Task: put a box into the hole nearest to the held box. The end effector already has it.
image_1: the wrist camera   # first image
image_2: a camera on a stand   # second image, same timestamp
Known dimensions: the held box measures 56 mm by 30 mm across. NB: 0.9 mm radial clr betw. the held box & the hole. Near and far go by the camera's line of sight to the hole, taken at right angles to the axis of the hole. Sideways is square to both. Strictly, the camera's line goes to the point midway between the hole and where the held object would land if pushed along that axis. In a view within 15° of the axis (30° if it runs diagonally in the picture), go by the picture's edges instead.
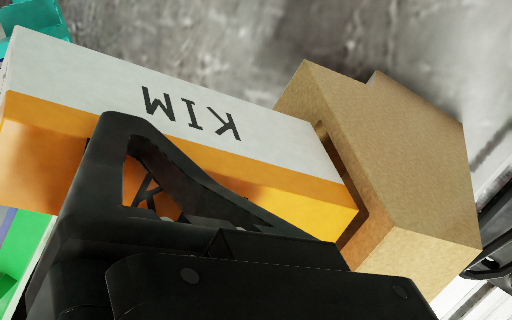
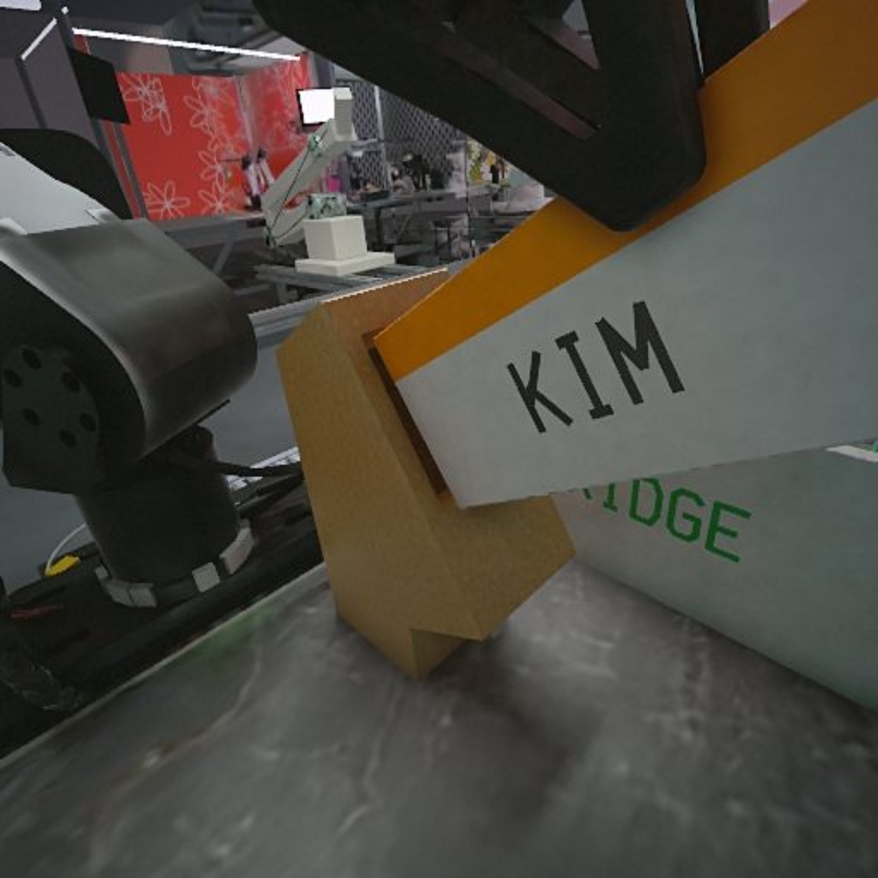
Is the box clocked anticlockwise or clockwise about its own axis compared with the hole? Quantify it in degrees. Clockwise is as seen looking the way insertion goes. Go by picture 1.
Anticlockwise, 2°
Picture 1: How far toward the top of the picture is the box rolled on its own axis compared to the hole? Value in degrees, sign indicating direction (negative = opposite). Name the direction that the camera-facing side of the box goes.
2
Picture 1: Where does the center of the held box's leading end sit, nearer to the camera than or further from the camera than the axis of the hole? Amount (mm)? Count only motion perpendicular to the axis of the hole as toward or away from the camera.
Further, 1.8 mm
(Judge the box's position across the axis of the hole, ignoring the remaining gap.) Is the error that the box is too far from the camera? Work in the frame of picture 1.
Yes
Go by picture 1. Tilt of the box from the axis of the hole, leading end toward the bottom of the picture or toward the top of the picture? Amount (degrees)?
Up, 1°
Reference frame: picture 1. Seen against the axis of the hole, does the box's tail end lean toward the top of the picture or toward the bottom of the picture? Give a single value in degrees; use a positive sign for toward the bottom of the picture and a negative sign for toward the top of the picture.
1
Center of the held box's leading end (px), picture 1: (313, 191)
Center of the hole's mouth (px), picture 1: (320, 191)
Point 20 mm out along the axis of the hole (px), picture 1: (278, 179)
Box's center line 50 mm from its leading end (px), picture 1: (201, 160)
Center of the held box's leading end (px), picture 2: (450, 407)
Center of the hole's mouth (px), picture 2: (441, 406)
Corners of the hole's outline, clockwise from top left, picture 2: (359, 334), (438, 308), (512, 469), (444, 513)
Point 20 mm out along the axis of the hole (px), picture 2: (481, 388)
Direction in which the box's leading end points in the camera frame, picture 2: [-0.57, 0.21, 0.80]
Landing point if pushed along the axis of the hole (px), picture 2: (446, 408)
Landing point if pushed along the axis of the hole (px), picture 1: (317, 192)
